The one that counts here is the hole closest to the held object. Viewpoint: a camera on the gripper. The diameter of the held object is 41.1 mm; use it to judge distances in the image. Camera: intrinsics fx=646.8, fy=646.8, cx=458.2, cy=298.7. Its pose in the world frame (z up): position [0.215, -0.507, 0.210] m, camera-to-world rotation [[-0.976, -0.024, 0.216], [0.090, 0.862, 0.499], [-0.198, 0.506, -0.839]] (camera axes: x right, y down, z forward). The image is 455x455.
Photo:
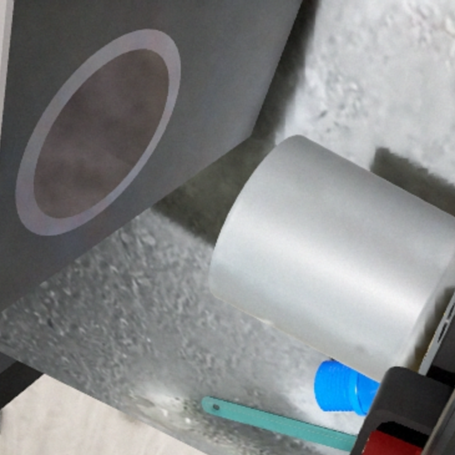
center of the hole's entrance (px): [107, 136]
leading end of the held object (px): [260, 216]
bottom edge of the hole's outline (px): [52, 217]
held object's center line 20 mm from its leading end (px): [339, 258]
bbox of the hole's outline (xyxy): [33, 49, 168, 218]
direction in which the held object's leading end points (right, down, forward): [-0.88, -0.47, -0.04]
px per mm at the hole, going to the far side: 2.2
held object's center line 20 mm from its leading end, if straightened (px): [336, 263]
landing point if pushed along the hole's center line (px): [118, 128]
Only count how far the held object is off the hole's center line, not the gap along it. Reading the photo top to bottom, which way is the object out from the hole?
Toward the top
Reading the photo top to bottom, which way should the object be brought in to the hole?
Toward the bottom
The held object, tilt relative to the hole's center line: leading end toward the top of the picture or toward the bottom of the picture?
down
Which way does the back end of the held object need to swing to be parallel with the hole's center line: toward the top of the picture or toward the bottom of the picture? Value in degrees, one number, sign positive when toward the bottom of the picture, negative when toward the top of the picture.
4
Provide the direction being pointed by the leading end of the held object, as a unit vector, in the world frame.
[0.86, -0.50, -0.03]
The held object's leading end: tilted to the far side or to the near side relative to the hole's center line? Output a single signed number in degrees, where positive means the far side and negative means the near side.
5
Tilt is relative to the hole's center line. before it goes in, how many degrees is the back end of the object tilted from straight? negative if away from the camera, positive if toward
+5°
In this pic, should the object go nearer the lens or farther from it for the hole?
Nearer
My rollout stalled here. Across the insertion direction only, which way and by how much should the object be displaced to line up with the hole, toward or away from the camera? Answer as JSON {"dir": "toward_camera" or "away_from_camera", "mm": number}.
{"dir": "toward_camera", "mm": 2}
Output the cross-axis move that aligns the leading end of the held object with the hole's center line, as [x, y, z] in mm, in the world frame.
[0.6, 0.9, 3.2]
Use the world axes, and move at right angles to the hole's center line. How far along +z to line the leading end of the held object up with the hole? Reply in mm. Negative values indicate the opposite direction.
3
